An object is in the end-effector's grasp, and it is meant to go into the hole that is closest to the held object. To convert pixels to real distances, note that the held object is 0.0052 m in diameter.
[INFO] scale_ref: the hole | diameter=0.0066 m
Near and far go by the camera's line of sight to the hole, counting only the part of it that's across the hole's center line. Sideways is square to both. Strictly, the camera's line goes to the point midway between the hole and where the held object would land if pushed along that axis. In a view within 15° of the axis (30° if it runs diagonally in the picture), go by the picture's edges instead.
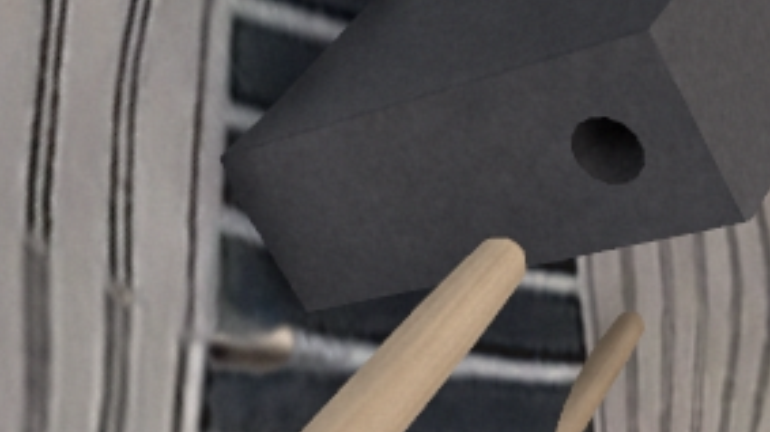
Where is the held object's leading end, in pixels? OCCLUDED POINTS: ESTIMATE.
(508, 253)

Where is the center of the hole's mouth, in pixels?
(607, 150)

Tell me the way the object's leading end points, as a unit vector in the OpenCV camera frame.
[0.52, -0.56, 0.64]

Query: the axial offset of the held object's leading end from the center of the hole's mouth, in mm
19.9 mm

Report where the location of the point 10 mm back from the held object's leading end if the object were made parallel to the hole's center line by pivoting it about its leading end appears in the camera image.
(447, 334)

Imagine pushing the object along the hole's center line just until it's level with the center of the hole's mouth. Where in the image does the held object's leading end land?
(613, 114)

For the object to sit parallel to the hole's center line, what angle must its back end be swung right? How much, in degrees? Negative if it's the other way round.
3

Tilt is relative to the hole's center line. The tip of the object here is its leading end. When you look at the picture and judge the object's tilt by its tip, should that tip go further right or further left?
The tip should go further left.

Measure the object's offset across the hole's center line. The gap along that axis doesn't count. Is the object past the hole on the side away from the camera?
No

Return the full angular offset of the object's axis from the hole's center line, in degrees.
3°
